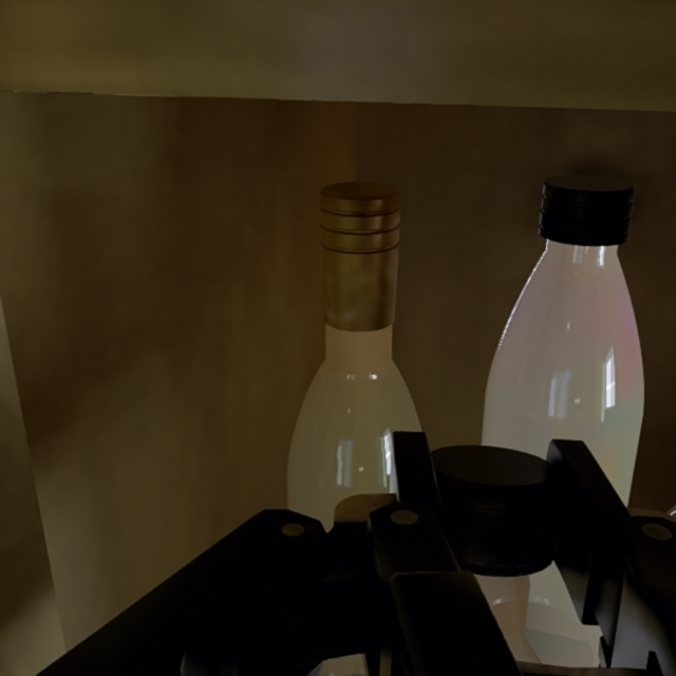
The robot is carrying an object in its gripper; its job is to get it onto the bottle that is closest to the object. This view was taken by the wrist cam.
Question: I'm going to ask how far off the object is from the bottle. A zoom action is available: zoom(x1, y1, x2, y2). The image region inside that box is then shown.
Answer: zoom(370, 436, 610, 676)
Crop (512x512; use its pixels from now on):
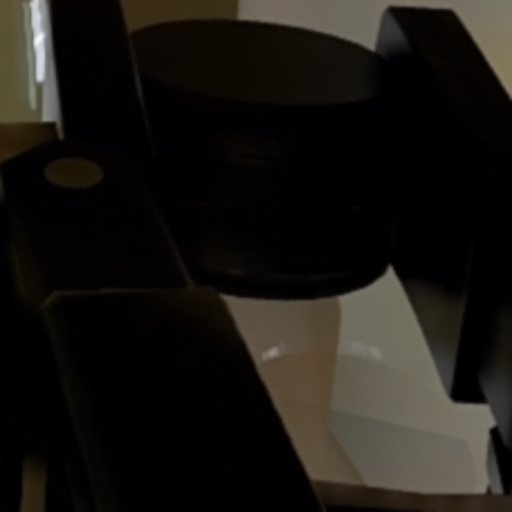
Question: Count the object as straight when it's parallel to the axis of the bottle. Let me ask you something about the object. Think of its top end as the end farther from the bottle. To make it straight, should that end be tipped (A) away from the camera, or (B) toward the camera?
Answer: B
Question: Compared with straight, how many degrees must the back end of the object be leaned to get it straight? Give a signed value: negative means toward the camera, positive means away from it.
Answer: -14°
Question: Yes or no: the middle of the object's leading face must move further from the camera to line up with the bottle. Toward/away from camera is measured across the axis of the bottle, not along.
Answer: no
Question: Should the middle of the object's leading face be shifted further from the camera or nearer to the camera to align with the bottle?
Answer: nearer
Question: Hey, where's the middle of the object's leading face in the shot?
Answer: (242, 236)
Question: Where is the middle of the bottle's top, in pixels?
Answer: (216, 296)
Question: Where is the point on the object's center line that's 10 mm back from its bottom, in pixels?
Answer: (249, 142)
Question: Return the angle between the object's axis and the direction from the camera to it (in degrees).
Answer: 67
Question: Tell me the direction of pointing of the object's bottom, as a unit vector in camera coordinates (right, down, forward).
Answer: [-0.04, 0.99, 0.14]
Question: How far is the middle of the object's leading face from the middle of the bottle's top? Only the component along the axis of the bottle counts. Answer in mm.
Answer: 5.7 mm
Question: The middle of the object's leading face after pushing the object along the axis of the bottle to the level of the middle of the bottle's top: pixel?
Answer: (238, 281)
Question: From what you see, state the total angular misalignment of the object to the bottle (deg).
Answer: 14
